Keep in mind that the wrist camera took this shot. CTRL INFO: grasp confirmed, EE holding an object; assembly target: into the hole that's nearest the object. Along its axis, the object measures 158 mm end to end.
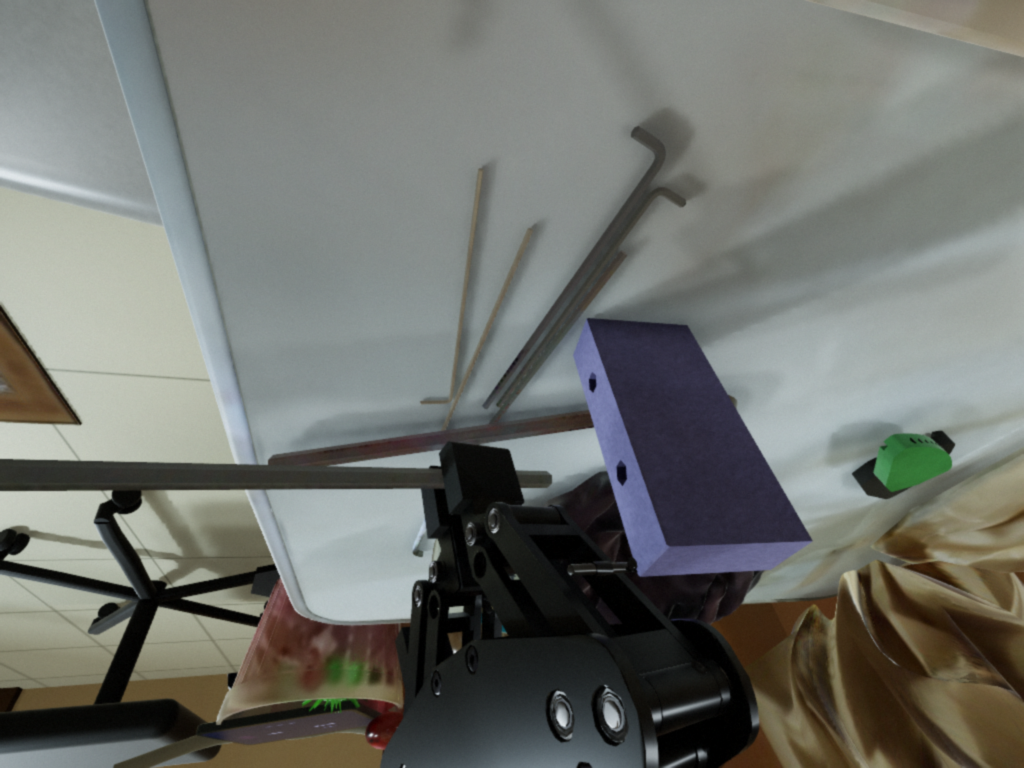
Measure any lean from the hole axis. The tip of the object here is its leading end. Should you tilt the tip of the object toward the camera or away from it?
toward

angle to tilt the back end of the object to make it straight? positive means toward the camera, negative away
-24°

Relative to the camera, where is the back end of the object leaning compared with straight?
Toward the camera

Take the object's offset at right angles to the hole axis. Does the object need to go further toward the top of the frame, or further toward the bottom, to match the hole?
Further toward the top

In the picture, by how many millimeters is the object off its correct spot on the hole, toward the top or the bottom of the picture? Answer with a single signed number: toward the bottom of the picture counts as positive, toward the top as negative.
+2.0 mm
